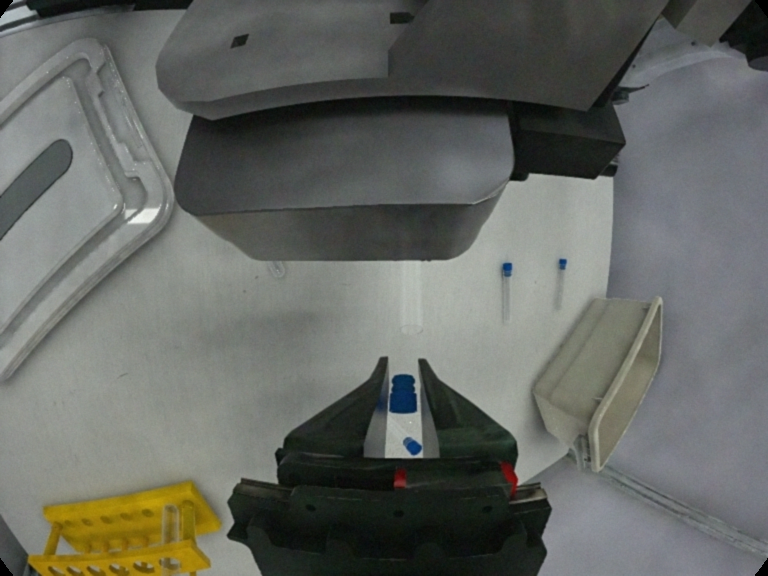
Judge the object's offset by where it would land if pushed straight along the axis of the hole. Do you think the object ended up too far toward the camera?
Yes

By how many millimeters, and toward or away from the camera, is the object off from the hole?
4.6 mm toward the camera.

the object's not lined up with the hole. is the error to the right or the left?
to the left
